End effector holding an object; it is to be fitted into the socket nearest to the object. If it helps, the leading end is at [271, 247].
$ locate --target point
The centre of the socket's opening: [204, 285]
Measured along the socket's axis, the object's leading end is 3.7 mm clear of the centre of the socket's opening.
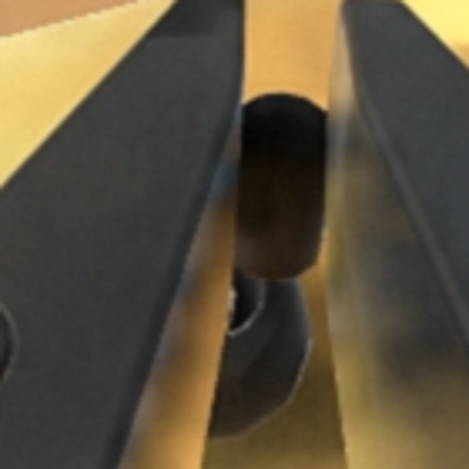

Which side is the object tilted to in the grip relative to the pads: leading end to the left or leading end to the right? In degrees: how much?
0°

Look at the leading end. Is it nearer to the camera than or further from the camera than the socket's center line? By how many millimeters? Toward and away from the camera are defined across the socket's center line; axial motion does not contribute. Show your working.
Leading end at [271, 247], socket at [204, 285]
Gap along the axis ≈ 3.7 mm
Pushed straight in, it lands at [269, 273]
Its miss has a component of 16.2 px further from the camera
Scale that way ≈ 10.82 px/mm
Offset = 16.2 / 10.82 = 1.5 mm
Answer: Further, 1.5 mm

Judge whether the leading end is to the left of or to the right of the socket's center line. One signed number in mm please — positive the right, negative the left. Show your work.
Leading end at [271, 247], socket at [204, 285]
Gap along the axis ≈ 3.7 mm
Pushed straight in, it lands at [269, 273]
Its miss has a component of 63.8 px to the right
Scale that way ≈ 12.66 px/mm
Offset = 63.8 / 12.66 = 5.0 mm
Answer: +5.0

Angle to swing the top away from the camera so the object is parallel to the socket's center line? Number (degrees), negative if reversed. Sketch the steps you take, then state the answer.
If it were straight, the object would be seen about 33° from end-on
It's seen about 44° from end-on
Its top leans 44 - 33 = 11° further from the camera, so its leading end points nearer to the camera
Answer: -11
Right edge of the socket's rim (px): [262, 289]
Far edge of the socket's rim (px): [208, 236]
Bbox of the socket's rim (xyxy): [146, 236, 261, 336]
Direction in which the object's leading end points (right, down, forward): [-0.01, 0.76, 0.65]
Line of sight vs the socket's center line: 31°
